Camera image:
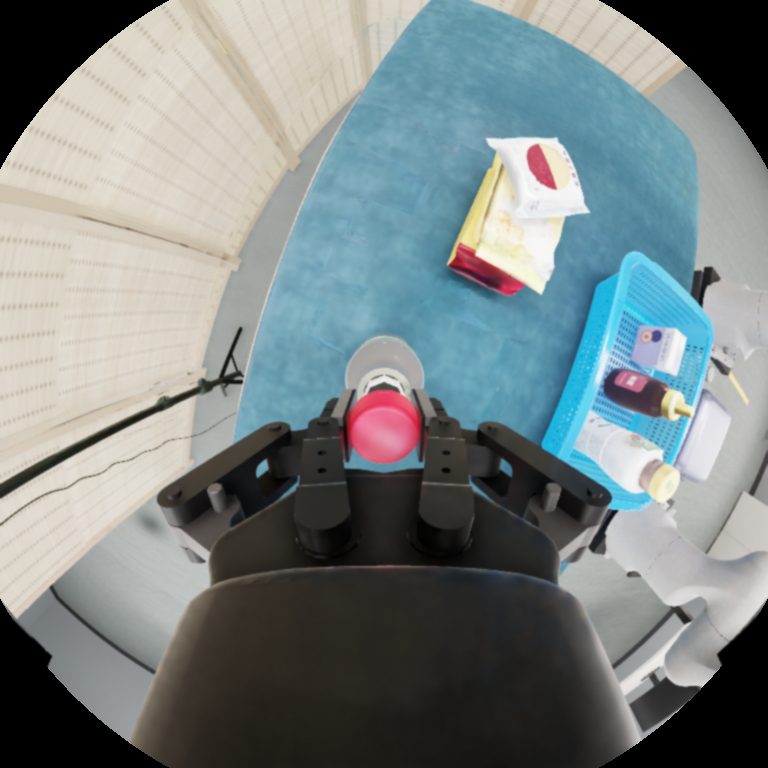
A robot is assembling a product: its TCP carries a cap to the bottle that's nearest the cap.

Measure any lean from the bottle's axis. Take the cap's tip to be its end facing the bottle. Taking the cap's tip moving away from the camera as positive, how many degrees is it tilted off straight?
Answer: -7.6°

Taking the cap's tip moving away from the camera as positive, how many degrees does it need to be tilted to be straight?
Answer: 7.6°
